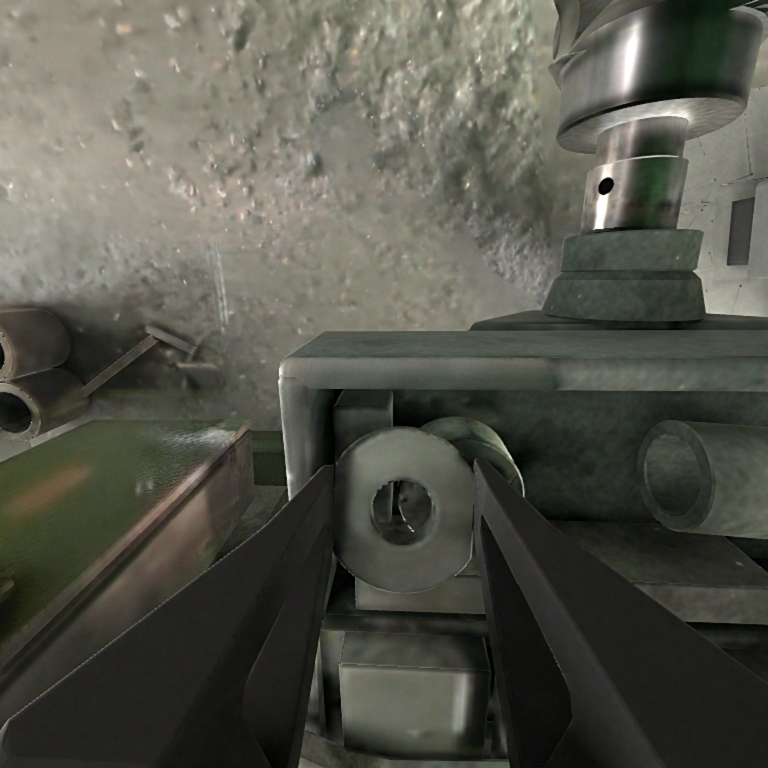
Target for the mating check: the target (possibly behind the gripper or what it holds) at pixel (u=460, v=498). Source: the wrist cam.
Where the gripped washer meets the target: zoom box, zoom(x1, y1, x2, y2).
zoom(90, 240, 560, 710)
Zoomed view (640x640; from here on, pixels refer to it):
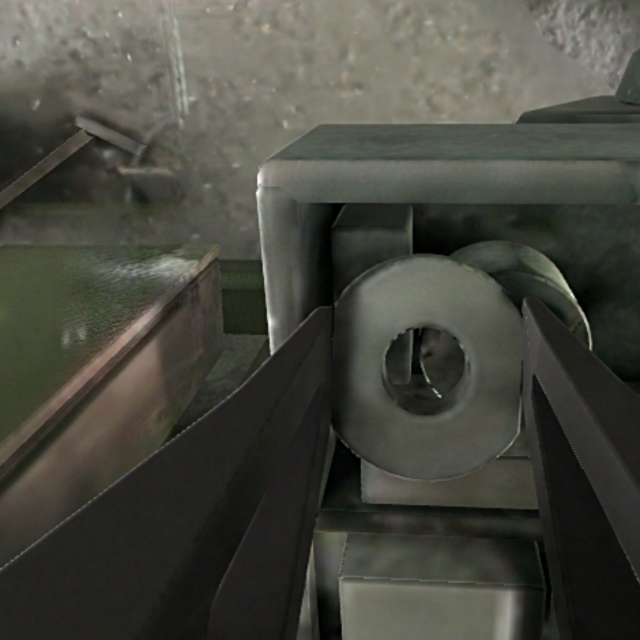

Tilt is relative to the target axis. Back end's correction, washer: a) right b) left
b

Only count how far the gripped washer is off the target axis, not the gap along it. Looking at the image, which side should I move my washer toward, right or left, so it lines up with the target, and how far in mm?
Right, 18.0 mm

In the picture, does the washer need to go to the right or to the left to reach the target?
It needs to go to the right.

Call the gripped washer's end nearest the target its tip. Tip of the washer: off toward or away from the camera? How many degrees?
Away, 15°

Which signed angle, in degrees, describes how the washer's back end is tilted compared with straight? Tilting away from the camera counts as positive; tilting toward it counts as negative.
-15°

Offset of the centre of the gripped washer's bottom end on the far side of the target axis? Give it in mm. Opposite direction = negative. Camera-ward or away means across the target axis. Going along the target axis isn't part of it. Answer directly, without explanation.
-5.6

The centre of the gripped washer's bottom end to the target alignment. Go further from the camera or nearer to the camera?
further

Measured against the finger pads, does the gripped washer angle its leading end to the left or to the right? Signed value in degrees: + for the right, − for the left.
0

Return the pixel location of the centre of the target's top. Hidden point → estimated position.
[504, 351]

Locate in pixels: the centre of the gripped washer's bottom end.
[425, 359]

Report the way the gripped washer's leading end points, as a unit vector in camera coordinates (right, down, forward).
[0.06, -0.01, 1.00]

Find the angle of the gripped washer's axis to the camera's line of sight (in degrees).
18°

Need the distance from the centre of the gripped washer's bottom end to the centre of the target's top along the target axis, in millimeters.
9.2 mm

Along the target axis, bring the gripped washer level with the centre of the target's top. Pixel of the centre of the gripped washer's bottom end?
[425, 336]
